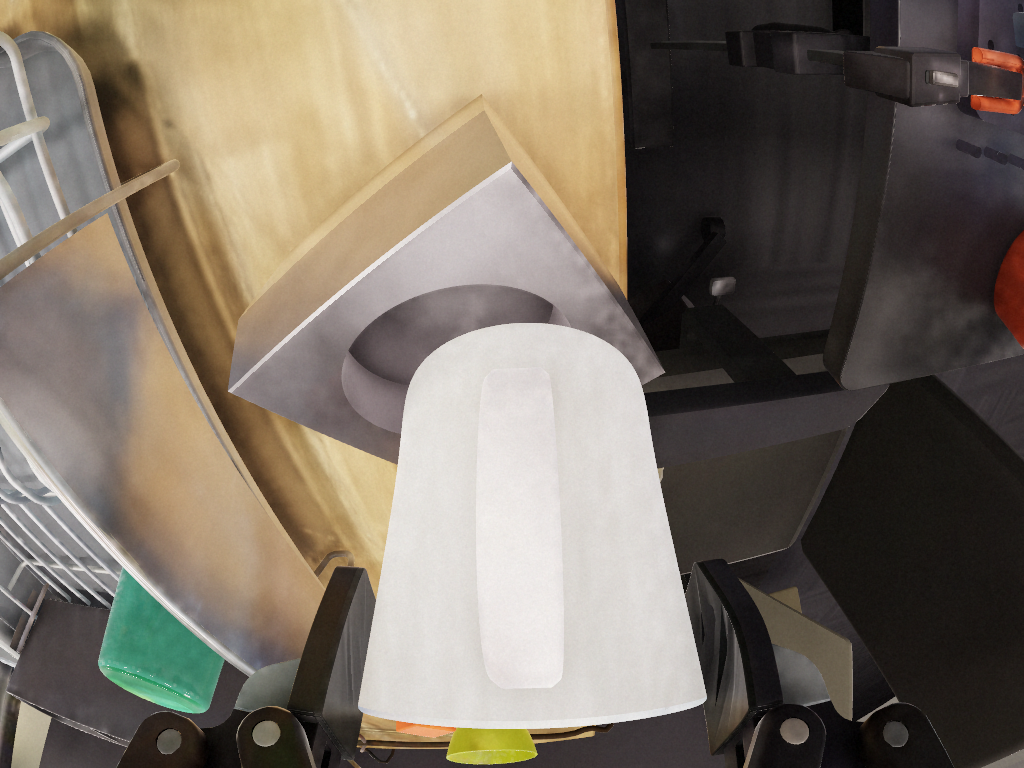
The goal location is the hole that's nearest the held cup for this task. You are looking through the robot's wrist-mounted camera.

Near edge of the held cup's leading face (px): (511, 319)
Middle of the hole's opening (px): (461, 374)
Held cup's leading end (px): (524, 394)
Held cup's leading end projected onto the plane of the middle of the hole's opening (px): (516, 368)
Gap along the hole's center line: 9.3 mm
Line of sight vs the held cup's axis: 56°
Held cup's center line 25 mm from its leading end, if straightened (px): (548, 473)
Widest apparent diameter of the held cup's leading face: 222 px
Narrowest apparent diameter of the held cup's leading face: 127 px
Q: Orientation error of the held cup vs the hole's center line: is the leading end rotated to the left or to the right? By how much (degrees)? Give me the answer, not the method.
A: Right, 13°
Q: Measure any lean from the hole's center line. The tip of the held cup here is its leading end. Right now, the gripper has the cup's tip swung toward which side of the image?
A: Right
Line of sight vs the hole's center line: 53°
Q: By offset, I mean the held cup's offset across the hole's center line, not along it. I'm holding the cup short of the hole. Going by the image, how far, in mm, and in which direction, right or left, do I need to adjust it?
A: 15.6 mm, left
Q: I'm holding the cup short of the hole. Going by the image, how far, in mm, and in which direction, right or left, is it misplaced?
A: 15.6 mm, right
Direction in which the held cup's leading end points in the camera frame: [-0.01, -0.82, 0.58]
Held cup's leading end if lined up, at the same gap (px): (467, 400)
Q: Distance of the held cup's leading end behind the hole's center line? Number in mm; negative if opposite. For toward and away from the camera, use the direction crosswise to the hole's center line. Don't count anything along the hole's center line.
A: 4.3
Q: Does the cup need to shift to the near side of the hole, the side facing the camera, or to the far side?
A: near
